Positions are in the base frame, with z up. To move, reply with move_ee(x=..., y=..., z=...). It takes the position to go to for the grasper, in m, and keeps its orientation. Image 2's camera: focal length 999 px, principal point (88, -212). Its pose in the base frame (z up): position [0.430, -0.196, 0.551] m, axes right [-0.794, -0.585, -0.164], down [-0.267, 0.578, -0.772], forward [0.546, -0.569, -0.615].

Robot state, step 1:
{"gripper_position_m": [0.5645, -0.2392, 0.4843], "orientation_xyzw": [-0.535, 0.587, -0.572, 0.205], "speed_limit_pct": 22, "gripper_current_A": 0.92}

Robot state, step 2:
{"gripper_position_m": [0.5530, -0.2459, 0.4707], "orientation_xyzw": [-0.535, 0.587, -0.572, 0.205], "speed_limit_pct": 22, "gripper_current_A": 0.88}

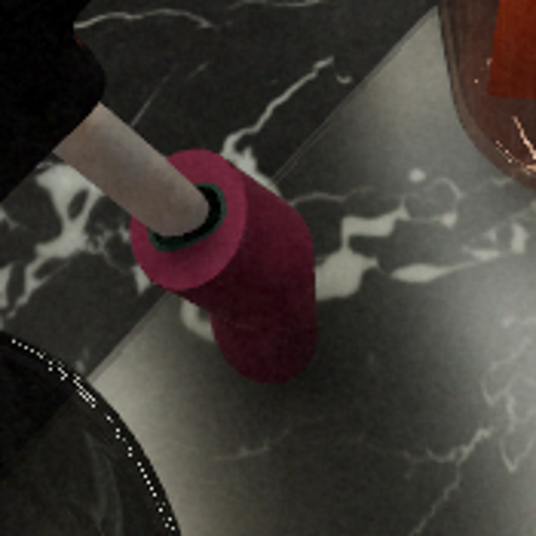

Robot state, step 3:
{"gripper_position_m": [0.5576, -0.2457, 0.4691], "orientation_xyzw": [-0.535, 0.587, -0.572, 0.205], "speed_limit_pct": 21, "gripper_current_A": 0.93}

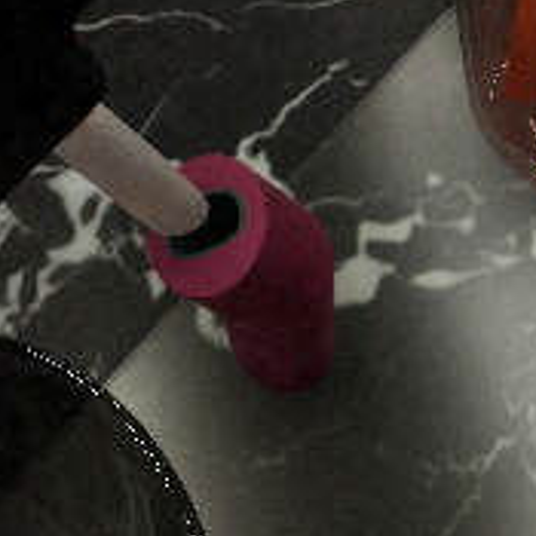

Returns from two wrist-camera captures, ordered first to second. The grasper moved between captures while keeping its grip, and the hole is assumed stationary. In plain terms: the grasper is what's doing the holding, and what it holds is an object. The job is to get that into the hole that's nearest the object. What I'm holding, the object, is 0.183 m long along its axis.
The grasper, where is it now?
[0.5576, -0.2457, 0.4691]
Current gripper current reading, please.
0.93 A
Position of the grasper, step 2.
[0.5530, -0.2459, 0.4707]
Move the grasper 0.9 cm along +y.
move_ee(x=0.5576, y=-0.2367, z=0.4691)
